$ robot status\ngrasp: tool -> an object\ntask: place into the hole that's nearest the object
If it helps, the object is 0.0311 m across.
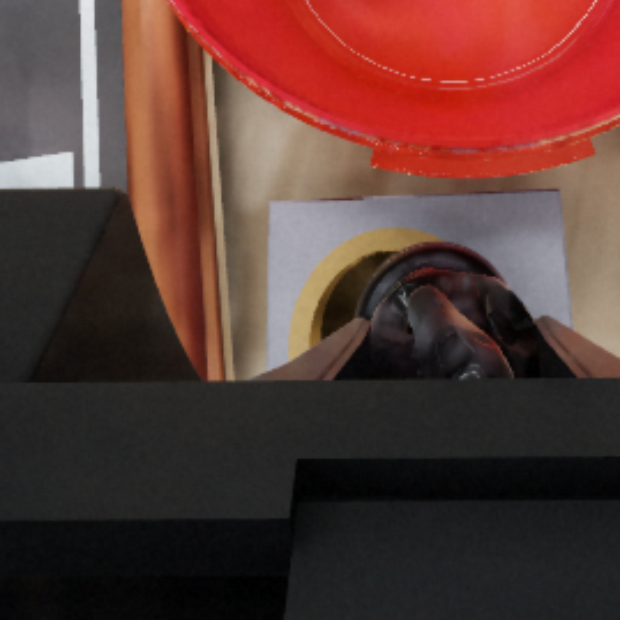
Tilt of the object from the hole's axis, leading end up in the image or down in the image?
up
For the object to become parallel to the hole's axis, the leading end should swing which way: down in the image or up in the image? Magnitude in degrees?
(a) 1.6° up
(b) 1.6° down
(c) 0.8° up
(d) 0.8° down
b
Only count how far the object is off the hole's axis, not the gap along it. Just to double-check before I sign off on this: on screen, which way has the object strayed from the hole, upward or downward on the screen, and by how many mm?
Upward, 2 mm
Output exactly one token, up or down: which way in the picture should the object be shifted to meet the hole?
down
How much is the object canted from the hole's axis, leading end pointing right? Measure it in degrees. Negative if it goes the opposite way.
-1.3
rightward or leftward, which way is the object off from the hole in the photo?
rightward
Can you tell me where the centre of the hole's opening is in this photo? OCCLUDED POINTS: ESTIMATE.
(394, 341)
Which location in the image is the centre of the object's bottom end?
(436, 331)
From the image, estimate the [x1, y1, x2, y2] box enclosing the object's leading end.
[352, 241, 520, 428]
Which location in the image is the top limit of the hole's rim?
(395, 249)
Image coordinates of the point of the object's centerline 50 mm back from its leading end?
(451, 367)
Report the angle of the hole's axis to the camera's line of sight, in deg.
4.1°
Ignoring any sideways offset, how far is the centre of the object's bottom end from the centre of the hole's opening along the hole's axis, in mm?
Hard to tell from nearly end-on: about 0 to 21 mm. A side view would help.
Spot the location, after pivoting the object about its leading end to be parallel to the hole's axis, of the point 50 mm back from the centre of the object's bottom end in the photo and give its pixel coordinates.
(443, 356)
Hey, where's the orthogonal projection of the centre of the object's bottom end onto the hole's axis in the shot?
(393, 342)
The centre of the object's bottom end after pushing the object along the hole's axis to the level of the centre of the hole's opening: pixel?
(436, 330)
